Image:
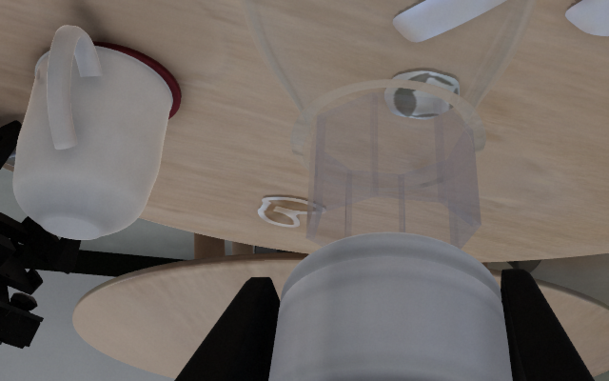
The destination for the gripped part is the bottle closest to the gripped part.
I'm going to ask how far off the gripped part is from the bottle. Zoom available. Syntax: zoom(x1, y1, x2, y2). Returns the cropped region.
zoom(230, 61, 550, 381)
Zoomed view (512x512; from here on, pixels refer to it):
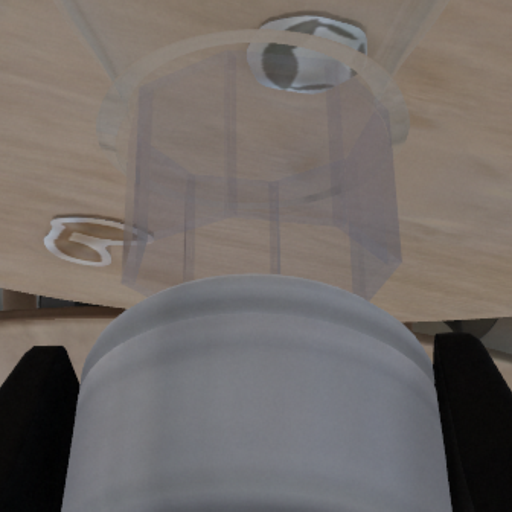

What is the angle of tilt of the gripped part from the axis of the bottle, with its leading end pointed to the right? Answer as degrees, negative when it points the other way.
+1

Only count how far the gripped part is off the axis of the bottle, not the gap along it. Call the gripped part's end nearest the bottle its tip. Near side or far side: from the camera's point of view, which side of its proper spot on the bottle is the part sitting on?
Far side

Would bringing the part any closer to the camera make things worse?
No

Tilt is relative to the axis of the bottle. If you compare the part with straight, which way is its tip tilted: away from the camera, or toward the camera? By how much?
Away from the camera, 16 degrees

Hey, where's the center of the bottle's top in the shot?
(255, 273)

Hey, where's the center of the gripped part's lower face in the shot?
(255, 370)

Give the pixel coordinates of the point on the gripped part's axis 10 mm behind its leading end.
(255, 465)

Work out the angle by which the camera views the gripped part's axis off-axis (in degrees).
56 deg

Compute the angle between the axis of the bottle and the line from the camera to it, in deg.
66 deg

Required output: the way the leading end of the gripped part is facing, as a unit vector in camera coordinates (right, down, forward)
[0.09, -0.73, 0.68]

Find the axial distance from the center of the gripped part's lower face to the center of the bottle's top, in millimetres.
9.1 mm

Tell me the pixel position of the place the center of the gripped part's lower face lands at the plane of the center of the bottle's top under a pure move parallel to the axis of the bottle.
(254, 281)
